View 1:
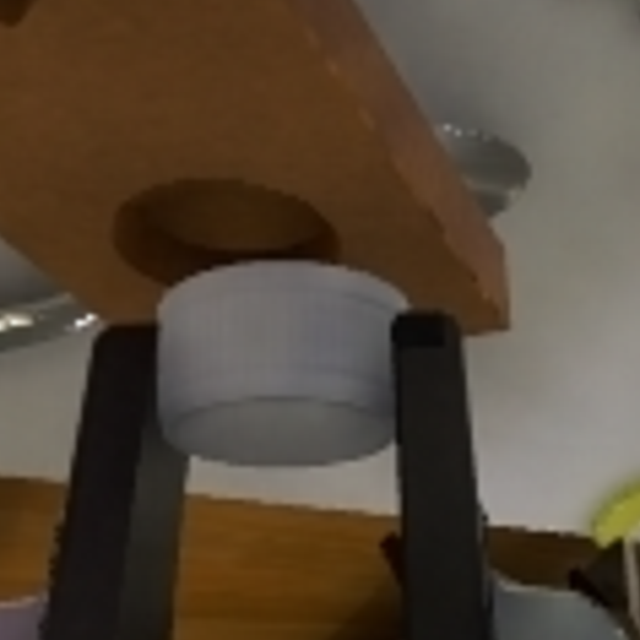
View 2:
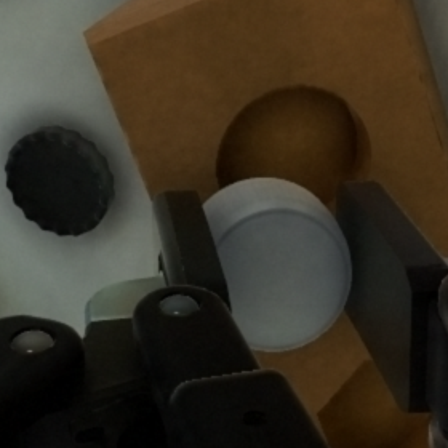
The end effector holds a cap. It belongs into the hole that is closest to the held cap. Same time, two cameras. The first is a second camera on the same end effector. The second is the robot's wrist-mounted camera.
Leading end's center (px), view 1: (285, 314)
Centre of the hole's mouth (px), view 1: (225, 244)
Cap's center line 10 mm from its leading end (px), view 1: (282, 405)
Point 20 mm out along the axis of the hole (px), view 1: (205, 394)
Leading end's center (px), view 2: (261, 254)
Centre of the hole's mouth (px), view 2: (294, 162)
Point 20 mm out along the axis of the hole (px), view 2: (327, 199)
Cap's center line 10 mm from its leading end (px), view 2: (273, 274)
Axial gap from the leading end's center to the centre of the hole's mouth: 15.6 mm
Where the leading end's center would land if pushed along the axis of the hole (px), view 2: (241, 221)
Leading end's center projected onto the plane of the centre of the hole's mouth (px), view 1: (295, 196)

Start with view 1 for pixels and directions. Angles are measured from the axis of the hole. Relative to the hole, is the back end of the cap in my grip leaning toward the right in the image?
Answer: Yes

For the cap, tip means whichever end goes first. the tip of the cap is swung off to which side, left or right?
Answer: left

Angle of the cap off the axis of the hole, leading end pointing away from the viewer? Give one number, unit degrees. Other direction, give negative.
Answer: -4

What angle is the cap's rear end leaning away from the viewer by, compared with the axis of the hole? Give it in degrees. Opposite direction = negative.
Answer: 4

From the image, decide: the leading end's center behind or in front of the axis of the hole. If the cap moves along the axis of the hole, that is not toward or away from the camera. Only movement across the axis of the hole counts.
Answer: In front

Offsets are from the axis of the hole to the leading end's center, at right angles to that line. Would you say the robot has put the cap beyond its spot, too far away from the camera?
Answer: No

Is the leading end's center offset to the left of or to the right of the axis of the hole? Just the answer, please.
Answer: Right

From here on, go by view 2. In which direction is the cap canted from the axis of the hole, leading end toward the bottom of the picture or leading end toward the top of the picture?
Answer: Down

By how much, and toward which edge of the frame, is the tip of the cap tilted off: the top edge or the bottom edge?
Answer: 5° toward the bottom edge
